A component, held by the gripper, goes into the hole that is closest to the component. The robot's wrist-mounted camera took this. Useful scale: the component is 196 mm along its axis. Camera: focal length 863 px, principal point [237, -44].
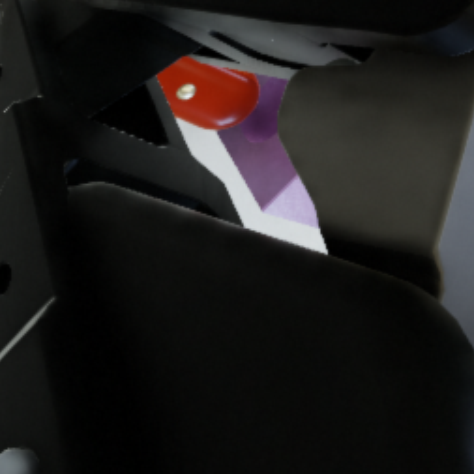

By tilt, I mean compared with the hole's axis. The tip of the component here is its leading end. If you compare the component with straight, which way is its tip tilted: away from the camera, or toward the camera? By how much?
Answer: Toward the camera, 11 degrees

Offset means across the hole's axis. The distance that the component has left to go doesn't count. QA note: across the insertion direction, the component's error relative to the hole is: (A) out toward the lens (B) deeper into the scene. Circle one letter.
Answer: B

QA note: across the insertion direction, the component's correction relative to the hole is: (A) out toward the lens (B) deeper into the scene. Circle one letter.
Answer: A

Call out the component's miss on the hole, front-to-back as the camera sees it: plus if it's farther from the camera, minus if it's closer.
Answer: +4.3 mm

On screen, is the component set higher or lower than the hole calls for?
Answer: lower

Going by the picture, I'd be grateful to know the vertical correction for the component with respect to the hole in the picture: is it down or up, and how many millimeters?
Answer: Up, 2.8 mm
